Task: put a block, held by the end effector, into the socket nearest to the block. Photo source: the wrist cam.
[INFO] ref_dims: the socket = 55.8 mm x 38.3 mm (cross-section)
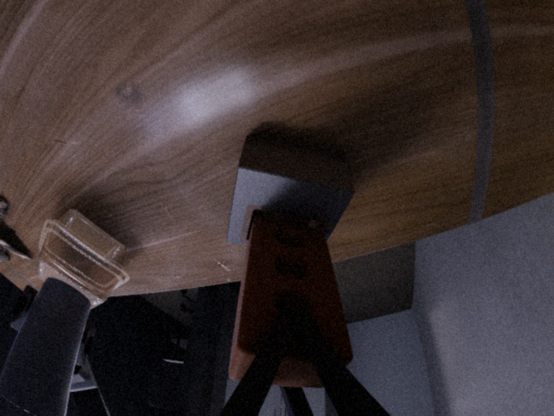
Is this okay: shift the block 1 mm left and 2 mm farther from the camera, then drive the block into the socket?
No. That move goes the wrong way. Swing the block's tail end 14° farther from the camera, pivoting on its leading end. Move the block 1 mm left and 2 mm closer to the camera. Then guide it straight in.
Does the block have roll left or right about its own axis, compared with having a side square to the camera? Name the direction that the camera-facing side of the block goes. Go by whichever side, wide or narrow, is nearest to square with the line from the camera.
right
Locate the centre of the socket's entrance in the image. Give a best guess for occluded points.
[283, 231]
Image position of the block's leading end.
[284, 240]
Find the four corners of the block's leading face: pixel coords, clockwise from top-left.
[256, 213], [323, 228], [308, 263], [246, 251]
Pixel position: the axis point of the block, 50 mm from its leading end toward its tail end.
[285, 286]
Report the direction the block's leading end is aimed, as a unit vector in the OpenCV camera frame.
[0.00, -0.49, 0.87]
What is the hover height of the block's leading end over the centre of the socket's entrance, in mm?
7 mm
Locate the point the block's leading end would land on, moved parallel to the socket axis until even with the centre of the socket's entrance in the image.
[284, 233]
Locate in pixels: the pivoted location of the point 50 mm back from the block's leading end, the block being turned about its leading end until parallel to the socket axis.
[282, 297]
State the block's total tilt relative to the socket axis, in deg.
14°
